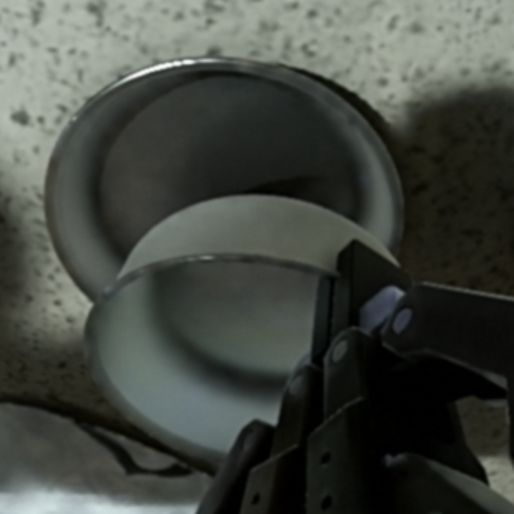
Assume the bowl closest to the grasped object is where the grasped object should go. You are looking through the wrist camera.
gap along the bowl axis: 12.1 mm

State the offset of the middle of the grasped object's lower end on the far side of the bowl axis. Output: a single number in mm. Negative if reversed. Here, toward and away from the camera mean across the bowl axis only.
+18.1

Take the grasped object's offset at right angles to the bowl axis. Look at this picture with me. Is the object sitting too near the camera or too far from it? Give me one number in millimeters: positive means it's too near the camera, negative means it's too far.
-18.1 mm
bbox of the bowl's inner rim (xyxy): [51, 68, 394, 352]
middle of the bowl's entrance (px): [220, 235]
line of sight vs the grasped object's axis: 45°
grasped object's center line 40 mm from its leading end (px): [256, 384]

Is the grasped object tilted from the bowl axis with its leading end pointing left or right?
right

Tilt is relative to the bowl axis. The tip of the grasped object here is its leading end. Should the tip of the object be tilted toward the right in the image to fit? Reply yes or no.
no
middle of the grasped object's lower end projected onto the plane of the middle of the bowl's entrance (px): [269, 275]
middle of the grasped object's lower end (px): [269, 297]

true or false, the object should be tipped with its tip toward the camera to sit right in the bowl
false

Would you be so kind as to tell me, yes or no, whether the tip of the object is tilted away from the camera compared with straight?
No
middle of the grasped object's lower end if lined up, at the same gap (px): [218, 256]
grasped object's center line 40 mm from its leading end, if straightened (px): [271, 382]
